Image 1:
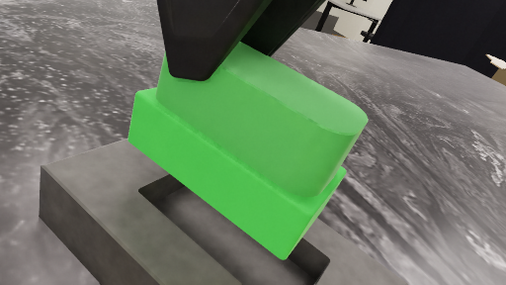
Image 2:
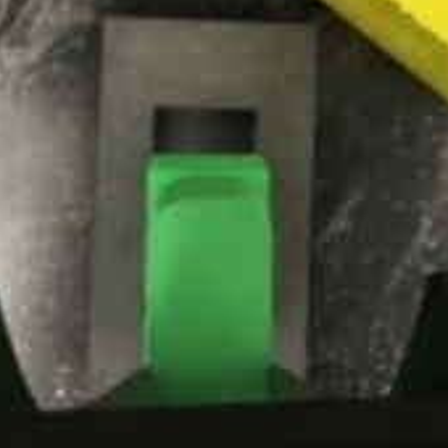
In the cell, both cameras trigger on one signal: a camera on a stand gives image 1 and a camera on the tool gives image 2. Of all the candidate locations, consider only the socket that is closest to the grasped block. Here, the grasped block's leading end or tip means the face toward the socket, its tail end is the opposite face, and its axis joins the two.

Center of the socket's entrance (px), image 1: (236, 225)
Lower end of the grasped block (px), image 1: (226, 176)
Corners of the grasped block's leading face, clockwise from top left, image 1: (125, 140), (188, 118), (322, 210), (283, 262)
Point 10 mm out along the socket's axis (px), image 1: (245, 205)
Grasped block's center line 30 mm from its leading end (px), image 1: (257, 98)
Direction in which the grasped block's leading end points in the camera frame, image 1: [-0.34, 0.80, 0.49]
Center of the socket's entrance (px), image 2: (201, 212)
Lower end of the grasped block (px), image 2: (205, 265)
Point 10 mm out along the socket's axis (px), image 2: (202, 222)
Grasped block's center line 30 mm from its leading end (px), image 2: (208, 315)
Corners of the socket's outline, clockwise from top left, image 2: (152, 105), (259, 109), (251, 320), (142, 318)
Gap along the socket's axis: 1.65 cm
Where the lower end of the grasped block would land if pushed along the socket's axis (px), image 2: (204, 245)
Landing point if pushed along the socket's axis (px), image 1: (212, 210)
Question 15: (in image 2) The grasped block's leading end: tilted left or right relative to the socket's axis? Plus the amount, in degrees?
0 degrees
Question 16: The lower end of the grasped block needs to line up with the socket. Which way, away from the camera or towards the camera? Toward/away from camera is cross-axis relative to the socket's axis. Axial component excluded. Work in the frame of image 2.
Towards
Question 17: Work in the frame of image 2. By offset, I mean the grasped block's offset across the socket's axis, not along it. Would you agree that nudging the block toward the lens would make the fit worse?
No
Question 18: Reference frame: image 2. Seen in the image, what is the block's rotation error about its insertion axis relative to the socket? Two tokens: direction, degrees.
anticlockwise 2
